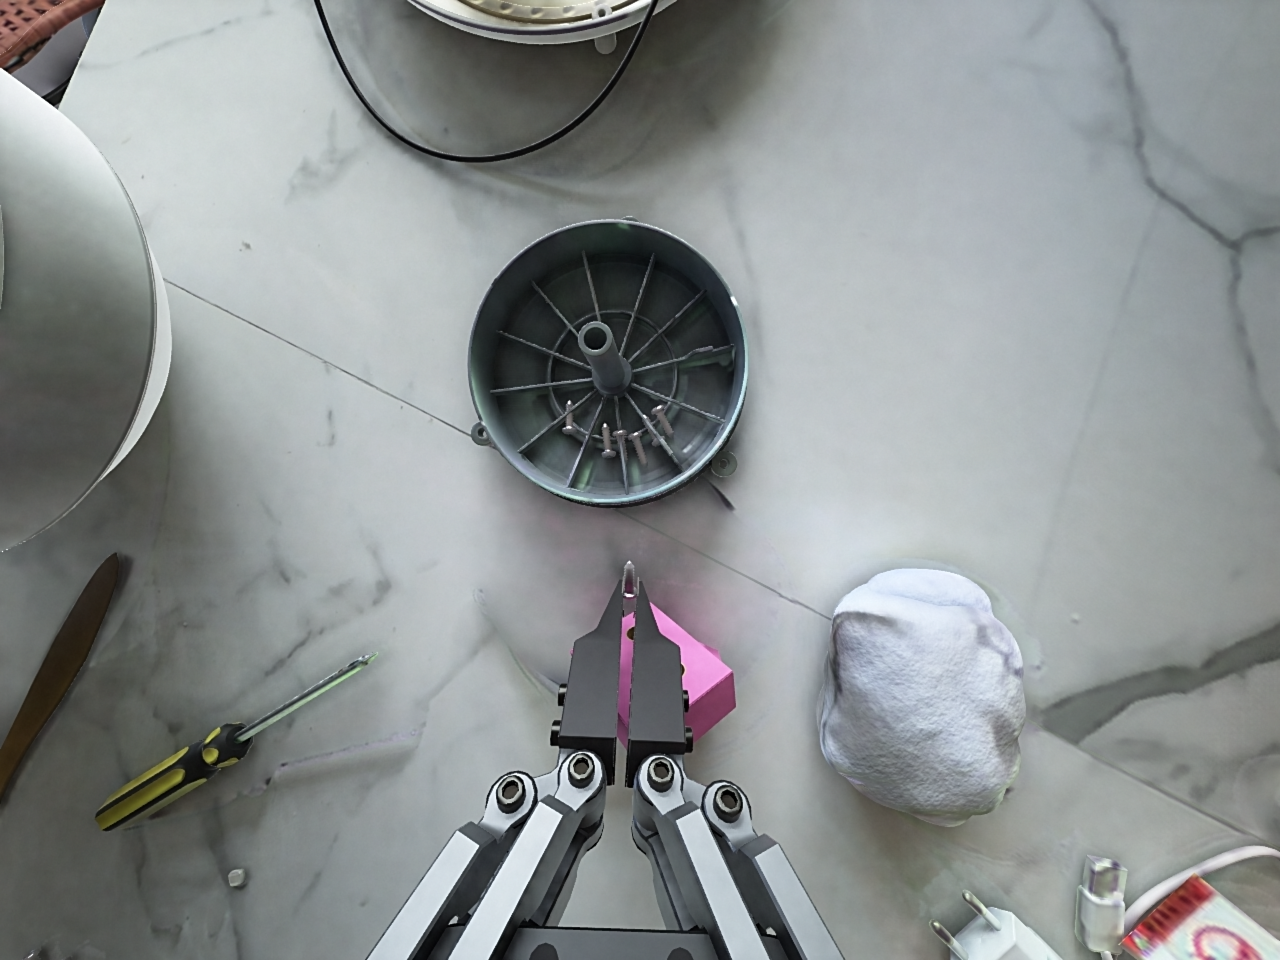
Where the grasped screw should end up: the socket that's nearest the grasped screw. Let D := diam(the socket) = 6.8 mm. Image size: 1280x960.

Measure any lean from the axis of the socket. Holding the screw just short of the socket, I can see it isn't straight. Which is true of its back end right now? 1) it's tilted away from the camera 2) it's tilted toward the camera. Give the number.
2

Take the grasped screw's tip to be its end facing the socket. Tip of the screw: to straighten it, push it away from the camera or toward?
Toward

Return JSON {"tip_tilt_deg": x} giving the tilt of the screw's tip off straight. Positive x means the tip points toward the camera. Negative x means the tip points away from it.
{"tip_tilt_deg": -3}

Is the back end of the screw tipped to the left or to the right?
right

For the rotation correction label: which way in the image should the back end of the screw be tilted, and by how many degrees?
Left, 9°

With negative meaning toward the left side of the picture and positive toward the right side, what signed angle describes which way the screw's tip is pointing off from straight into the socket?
-9°

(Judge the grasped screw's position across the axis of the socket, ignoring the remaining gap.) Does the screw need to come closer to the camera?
Yes.

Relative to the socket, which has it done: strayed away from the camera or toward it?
away

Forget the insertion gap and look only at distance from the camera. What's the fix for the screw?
Move it toward the camera.
